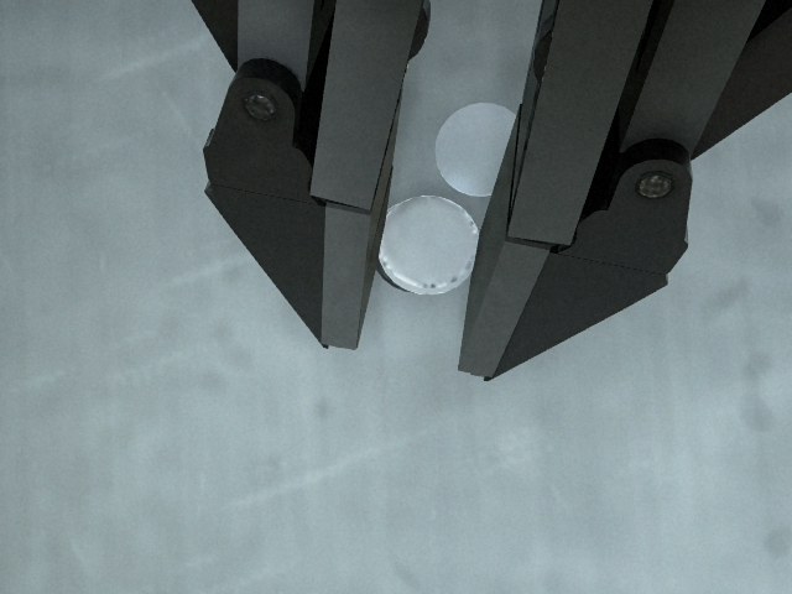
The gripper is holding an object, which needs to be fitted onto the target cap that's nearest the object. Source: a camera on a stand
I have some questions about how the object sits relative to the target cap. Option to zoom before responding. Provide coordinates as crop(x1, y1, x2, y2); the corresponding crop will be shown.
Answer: crop(340, 150, 550, 360)
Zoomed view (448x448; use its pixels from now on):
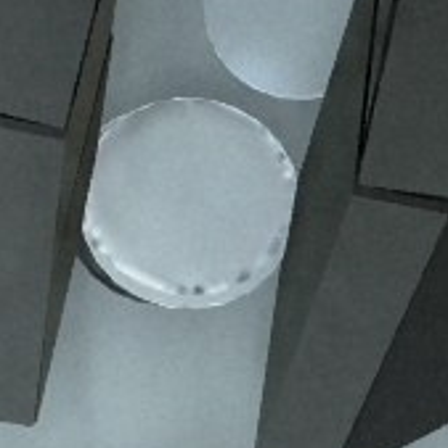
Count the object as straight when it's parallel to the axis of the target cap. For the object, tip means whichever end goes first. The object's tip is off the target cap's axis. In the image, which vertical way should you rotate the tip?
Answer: Up
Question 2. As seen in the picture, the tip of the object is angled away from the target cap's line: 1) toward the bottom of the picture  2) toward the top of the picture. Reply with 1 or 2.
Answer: 1
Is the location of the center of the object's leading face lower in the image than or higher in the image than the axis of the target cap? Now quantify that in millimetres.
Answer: lower, 2.0 mm
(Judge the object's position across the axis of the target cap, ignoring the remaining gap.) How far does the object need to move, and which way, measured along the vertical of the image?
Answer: 2.0 mm toward the top
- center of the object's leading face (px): [188, 205]
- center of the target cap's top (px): [163, 203]
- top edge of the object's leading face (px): [186, 106]
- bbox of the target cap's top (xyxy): [62, 105, 263, 303]
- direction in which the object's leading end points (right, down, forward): [0.00, 0.29, 0.96]
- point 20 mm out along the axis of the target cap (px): [161, 165]
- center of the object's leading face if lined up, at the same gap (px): [162, 183]
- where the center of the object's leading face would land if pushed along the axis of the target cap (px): [187, 223]
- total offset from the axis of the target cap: 3.0 mm
